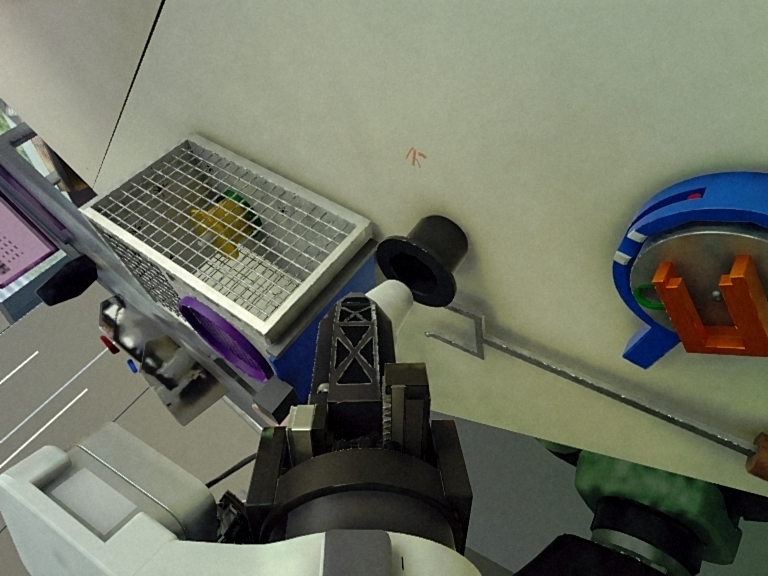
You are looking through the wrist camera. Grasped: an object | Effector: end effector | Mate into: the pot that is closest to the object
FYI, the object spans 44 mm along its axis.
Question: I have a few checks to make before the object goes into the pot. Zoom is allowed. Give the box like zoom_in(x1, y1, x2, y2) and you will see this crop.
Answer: zoom_in(360, 230, 480, 350)
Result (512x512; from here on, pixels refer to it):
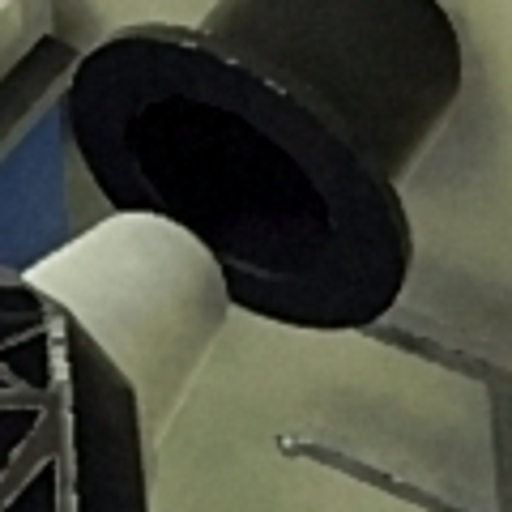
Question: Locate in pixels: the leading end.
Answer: (155, 284)
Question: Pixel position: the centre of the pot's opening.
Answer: (228, 191)
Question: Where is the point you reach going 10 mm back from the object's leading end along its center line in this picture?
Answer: (118, 324)
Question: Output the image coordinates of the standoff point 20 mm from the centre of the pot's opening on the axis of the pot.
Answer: (139, 301)
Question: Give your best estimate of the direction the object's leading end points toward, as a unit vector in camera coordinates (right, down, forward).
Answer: [0.47, -0.47, 0.75]
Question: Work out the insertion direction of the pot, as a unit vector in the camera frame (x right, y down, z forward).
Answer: [0.57, -0.68, 0.46]
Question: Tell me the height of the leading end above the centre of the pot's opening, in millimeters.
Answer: 15.4
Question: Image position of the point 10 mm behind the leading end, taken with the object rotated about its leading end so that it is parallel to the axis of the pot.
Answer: (110, 341)
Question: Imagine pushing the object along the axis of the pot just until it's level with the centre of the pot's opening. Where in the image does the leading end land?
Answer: (223, 200)
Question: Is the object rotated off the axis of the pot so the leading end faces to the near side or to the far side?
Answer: Far side
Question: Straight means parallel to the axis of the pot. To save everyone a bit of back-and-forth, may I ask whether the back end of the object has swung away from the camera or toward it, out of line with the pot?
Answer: Toward
